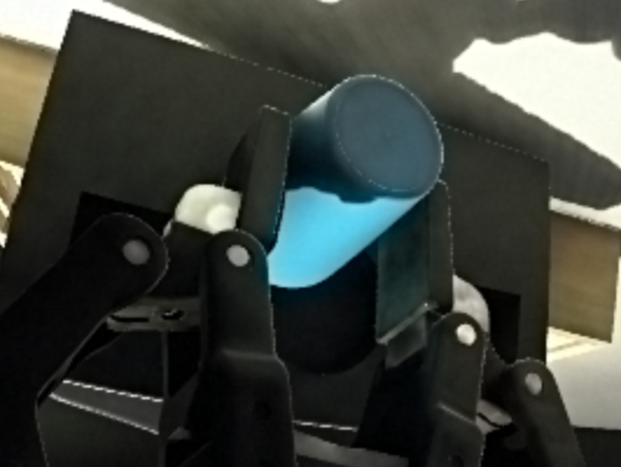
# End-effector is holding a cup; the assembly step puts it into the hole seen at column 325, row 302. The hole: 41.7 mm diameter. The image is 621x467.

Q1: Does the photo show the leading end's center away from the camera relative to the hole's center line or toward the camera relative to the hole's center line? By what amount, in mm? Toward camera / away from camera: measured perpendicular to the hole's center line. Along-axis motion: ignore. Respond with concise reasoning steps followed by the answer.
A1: Leading end at (286, 216), hole at (325, 302)
Gap along the axis ≈ 6.3 mm
Pushed straight in, it lands at (277, 221)
Its miss has a component of 13.4 px toward the camera
Scale that way ≈ 3.13 px/mm
Offset = 13.4 / 3.13 = 4.3 mm
Final answer: toward, 4.3 mm
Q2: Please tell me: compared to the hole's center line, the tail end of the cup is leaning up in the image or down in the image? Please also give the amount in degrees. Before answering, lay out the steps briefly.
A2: Leading end at (286, 216)
50 mm back along its center line: (379, 141)
If it were straight, that would be at (377, 162)
The difference has a component of 18.9 px up in the image
At about 4.6 px/mm, that's 18.9 / 4.6 = 4.1 mm
Its tail end leans asin(4.1 / 50) = 5° that way, so its leading end points down in the image
Final answer: up, 5°
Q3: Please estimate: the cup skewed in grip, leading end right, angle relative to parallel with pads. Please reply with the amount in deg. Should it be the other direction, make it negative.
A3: -1
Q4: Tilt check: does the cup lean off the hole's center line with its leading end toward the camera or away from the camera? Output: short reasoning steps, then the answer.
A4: Leading end at (286, 216)
50 mm back along its center line: (379, 141)
If it were straight, that would be at (377, 162)
The difference has a component of 11.3 px away from the camera
At about 3.73 px/mm, that's 11.3 / 3.73 = 3.0 mm
Its tail end leans asin(3.0 / 50) = 3° that way, so its leading end points toward the camera
Final answer: toward
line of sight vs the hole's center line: 27°
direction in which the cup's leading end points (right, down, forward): [-0.33, 0.42, 0.85]
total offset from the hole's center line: 27.0 mm
